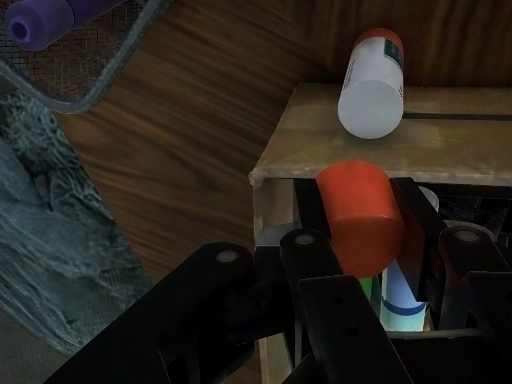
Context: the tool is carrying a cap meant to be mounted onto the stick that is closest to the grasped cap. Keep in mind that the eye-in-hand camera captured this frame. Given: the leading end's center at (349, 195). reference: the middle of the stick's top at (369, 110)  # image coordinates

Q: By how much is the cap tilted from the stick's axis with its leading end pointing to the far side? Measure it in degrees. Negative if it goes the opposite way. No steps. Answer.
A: -6
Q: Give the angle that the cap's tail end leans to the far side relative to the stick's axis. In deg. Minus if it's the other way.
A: 6
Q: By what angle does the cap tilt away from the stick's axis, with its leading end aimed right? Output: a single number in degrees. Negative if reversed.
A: -13
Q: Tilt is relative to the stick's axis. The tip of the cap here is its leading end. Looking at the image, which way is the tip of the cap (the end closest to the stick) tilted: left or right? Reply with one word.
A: left
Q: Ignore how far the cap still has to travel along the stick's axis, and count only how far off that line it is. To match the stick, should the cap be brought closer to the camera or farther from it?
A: Closer
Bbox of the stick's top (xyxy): [337, 79, 403, 139]
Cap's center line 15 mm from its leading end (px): (355, 226)
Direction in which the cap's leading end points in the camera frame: [0.01, -0.62, 0.79]
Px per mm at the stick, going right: 2.5
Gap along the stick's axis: 57.7 mm
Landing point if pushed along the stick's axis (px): (360, 123)
